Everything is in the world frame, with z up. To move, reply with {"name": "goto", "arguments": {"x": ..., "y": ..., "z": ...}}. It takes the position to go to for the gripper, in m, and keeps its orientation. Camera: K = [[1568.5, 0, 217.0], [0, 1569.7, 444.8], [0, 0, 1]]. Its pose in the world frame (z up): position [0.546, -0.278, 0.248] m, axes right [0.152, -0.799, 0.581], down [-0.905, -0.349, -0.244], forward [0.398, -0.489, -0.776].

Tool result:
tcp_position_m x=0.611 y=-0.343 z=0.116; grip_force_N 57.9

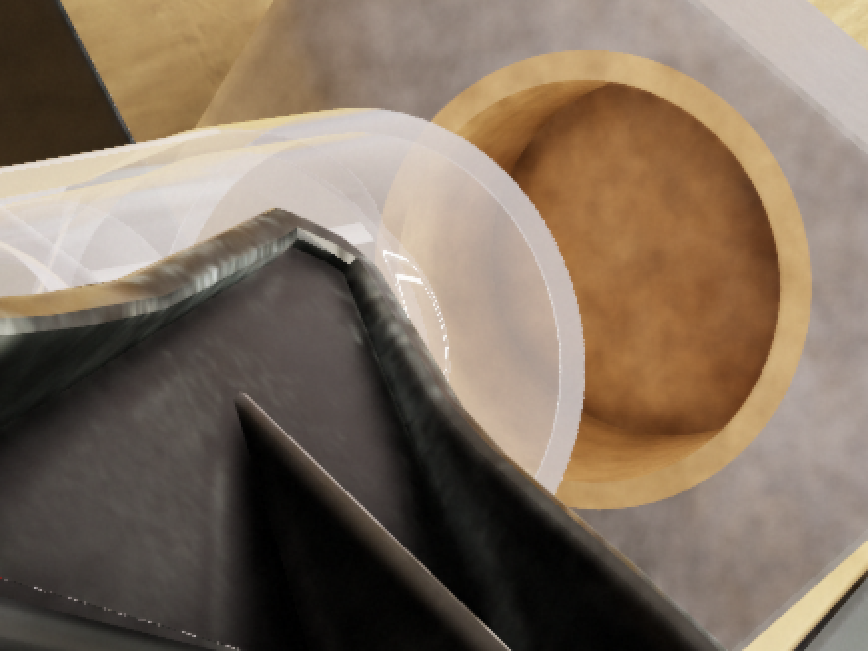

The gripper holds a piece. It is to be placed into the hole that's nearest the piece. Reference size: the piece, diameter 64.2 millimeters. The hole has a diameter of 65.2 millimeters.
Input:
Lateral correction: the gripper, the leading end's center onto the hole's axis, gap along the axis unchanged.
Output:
{"name": "goto", "arguments": {"x": 0.611, "y": -0.344, "z": 0.119}}
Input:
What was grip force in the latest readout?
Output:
57.9 N
